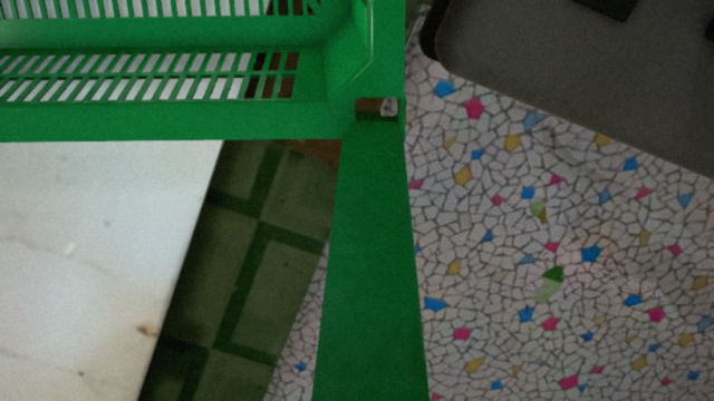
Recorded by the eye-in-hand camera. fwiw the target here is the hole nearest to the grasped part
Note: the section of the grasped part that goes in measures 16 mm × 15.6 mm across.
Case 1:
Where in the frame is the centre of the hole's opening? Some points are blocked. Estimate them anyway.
[378, 119]
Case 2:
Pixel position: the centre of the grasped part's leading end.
[373, 143]
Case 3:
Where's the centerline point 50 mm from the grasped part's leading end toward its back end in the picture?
[373, 214]
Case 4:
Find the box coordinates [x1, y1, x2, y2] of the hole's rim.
[355, 97, 402, 141]
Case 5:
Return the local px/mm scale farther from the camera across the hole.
2.7
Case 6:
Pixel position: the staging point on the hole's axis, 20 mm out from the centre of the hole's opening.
[379, 141]
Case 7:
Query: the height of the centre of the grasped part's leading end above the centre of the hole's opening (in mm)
11 mm
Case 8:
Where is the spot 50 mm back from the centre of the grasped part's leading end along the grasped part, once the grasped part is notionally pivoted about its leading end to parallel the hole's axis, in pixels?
[377, 212]
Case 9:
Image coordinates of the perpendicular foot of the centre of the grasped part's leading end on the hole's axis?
[379, 130]
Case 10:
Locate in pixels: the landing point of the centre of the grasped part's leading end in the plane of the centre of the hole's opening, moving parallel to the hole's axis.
[373, 131]
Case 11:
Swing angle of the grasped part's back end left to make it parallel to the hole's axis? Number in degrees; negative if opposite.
-1.1
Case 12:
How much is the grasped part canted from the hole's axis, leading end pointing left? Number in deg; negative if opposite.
-1.1
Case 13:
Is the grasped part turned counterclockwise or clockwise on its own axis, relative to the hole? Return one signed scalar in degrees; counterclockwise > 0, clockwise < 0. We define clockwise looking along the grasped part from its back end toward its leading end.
+1.2
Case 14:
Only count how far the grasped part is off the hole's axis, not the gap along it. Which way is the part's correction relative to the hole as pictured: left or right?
Right
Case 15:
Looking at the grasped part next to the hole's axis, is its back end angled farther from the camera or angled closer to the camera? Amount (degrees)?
Farther, 0.4°
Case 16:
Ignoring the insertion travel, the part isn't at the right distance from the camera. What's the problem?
It's too far from the camera.
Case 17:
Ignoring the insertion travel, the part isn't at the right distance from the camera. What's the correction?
Bring it closer to the camera.
